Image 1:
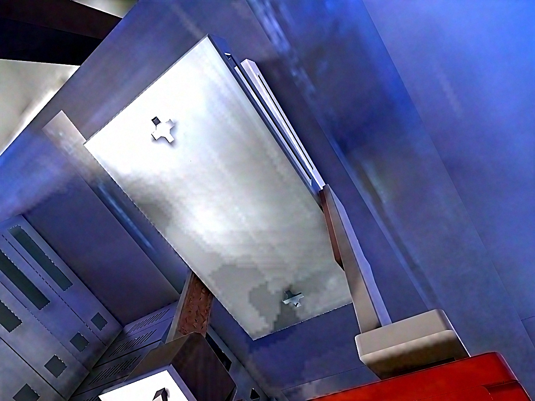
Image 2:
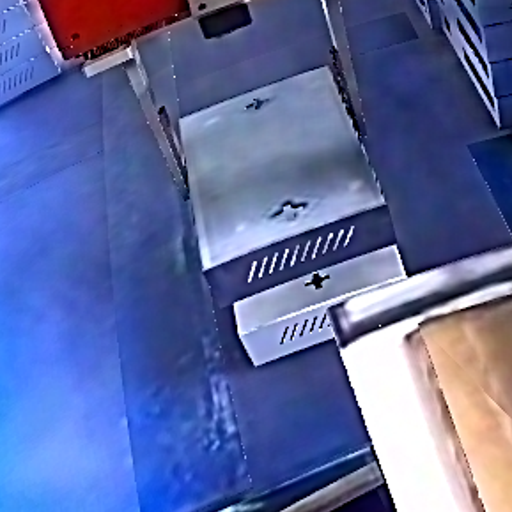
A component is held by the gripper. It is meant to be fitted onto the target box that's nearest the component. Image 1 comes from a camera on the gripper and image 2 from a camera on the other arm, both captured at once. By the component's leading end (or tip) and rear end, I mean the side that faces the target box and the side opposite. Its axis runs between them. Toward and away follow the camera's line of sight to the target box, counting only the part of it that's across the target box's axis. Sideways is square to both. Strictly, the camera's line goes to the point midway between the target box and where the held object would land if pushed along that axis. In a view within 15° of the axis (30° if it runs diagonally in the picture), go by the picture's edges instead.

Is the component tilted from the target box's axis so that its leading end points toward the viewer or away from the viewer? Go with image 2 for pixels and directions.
Toward
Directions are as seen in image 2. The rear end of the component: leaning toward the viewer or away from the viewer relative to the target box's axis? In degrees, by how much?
2° away
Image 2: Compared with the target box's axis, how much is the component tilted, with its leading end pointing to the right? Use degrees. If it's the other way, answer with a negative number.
-1
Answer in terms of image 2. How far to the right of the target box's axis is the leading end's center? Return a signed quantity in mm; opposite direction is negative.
-3.2
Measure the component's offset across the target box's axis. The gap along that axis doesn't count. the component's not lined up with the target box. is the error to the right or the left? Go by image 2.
to the left
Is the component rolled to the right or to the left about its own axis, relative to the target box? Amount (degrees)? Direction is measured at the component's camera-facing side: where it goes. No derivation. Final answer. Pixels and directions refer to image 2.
2° right
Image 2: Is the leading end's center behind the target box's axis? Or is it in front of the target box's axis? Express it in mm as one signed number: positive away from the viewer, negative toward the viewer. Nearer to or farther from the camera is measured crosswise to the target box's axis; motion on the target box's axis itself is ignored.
-6.6
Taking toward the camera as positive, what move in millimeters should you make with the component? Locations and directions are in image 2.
-6.6 mm
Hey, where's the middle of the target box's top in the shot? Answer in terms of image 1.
(255, 197)
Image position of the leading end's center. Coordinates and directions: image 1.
(245, 201)
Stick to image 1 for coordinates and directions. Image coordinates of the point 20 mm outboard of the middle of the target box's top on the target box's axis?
(250, 208)
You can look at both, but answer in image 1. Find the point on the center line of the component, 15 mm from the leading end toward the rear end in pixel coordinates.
(240, 211)
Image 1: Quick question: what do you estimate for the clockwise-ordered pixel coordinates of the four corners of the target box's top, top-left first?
(142, 134), (246, 57), (363, 258), (262, 300)
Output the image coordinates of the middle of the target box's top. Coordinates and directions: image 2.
(298, 215)
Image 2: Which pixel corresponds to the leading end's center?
(283, 190)
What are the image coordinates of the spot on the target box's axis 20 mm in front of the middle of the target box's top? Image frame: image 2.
(289, 190)
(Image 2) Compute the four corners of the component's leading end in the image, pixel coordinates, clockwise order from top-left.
(192, 153), (337, 100), (397, 243), (220, 308)
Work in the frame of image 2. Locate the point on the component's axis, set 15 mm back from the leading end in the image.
(276, 170)
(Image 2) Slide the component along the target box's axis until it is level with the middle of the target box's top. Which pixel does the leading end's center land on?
(296, 223)
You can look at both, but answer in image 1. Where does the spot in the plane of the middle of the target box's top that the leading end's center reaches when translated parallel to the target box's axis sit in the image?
(253, 188)
